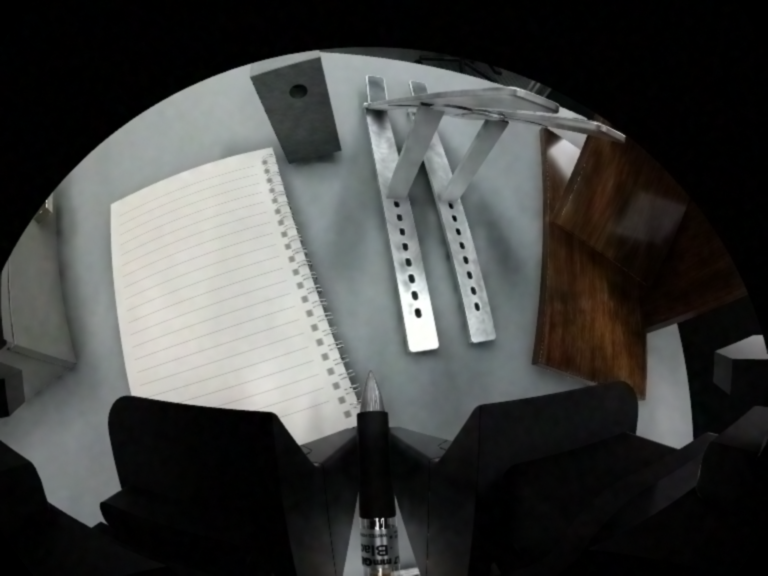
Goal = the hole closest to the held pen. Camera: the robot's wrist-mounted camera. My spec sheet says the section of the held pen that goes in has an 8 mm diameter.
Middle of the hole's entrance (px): (298, 91)
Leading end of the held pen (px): (370, 370)
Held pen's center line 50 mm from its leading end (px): (377, 507)
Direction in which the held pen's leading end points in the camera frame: [-0.06, -0.82, 0.58]
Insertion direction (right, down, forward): [-0.23, -0.93, 0.29]
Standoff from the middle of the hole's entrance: 164.1 mm
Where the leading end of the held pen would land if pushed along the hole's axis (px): (313, 87)
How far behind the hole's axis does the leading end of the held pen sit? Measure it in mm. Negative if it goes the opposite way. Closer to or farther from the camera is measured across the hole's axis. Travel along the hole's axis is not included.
-1.5
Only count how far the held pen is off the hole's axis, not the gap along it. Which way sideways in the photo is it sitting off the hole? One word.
right
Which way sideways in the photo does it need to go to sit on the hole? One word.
left
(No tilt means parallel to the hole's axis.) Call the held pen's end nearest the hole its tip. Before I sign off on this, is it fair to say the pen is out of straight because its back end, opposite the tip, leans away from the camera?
No
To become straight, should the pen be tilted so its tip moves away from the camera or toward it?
It should be tilted so its tip moves toward the camera.
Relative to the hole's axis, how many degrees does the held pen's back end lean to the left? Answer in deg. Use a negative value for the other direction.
11
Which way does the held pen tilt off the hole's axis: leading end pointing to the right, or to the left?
Right
